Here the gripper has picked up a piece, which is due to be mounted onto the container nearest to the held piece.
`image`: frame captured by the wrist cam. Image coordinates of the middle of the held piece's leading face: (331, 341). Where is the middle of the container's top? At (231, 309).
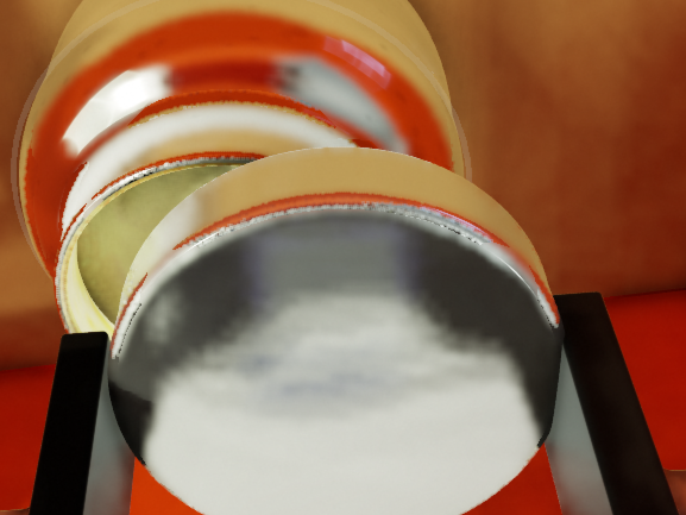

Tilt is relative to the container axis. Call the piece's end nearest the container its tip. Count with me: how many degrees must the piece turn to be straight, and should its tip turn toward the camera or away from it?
6 degrees, toward the camera.

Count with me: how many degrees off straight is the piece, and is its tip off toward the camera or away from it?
6 degrees, away from the camera.

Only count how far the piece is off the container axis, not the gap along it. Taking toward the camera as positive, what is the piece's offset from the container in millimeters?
5 mm

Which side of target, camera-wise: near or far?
Near.

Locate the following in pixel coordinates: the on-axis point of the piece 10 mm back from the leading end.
(333, 385)

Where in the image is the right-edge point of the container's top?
(413, 315)

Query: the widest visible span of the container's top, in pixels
361

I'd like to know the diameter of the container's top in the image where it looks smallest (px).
271

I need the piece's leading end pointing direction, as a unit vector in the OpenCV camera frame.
[0.04, -0.63, 0.78]

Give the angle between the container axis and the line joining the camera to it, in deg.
42

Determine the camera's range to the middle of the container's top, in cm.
14.7 cm

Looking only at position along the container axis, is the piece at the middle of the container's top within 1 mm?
No

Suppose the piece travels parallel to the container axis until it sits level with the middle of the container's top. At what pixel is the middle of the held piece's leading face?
(329, 288)

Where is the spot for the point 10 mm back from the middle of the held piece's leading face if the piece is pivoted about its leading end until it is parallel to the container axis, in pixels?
(332, 390)
